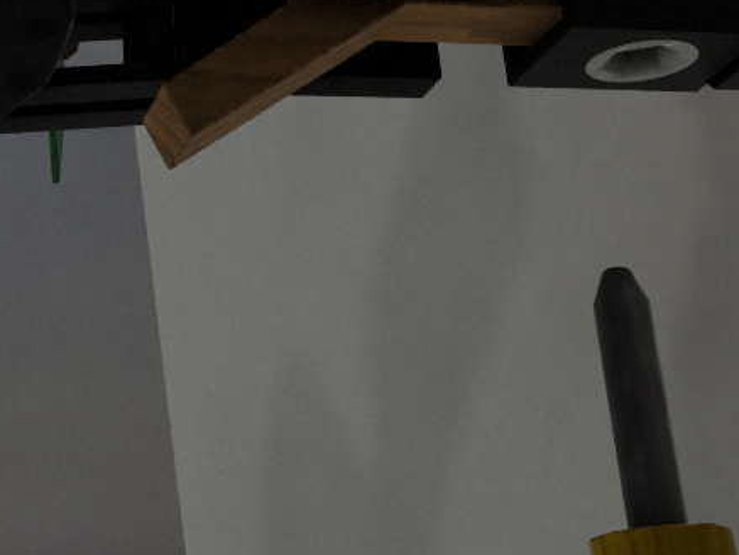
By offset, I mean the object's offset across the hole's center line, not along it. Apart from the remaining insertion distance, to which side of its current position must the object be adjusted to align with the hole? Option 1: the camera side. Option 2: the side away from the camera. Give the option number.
2
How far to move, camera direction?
5 mm away from the camera.
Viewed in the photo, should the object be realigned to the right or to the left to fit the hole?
Right
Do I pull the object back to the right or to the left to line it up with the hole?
right
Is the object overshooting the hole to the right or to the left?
left
